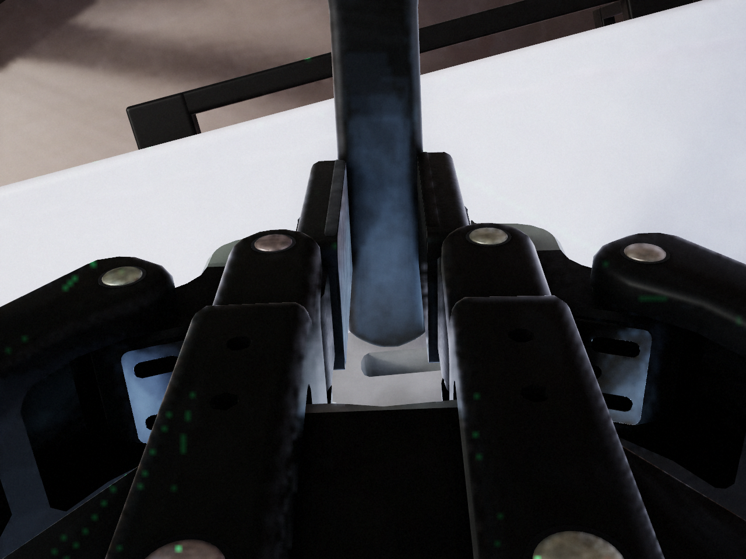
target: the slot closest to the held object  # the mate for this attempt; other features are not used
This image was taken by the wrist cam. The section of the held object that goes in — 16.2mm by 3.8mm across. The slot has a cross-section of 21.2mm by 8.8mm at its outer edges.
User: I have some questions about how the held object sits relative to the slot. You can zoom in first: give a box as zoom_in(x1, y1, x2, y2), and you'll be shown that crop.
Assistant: zoom_in(190, 20, 620, 450)
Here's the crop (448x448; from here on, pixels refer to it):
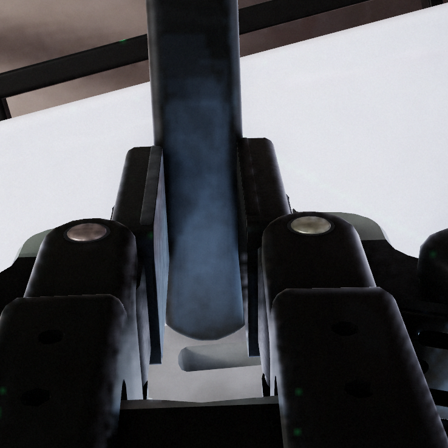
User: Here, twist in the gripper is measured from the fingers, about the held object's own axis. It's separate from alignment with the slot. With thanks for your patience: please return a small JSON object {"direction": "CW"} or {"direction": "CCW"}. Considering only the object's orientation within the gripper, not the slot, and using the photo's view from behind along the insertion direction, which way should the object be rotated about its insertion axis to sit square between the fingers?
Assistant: {"direction": "CCW"}
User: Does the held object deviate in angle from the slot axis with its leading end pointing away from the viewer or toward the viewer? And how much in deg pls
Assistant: 1° away
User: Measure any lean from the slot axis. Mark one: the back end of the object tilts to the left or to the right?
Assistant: right
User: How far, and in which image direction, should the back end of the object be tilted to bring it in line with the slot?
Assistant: 3° to the left
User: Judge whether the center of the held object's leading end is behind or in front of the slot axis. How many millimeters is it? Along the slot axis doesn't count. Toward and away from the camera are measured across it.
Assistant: 0.5 mm behind
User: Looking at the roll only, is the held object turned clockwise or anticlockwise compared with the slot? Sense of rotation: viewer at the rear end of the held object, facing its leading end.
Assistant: Clockwise
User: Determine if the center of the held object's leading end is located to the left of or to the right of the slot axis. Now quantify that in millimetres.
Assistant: 4.5 mm left
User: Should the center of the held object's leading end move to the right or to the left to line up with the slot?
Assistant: Right
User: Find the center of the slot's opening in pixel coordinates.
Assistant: (232, 354)
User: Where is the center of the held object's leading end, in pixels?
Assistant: (207, 338)
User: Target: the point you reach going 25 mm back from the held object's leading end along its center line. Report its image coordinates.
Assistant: (202, 222)
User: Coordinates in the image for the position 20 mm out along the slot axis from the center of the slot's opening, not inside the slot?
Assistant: (223, 264)
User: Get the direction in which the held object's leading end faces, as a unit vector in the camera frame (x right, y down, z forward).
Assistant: [0.05, 0.87, 0.48]
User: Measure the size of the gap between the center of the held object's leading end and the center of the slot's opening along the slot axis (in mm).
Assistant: 4.0
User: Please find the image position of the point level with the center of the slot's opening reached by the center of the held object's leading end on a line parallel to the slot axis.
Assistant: (209, 355)
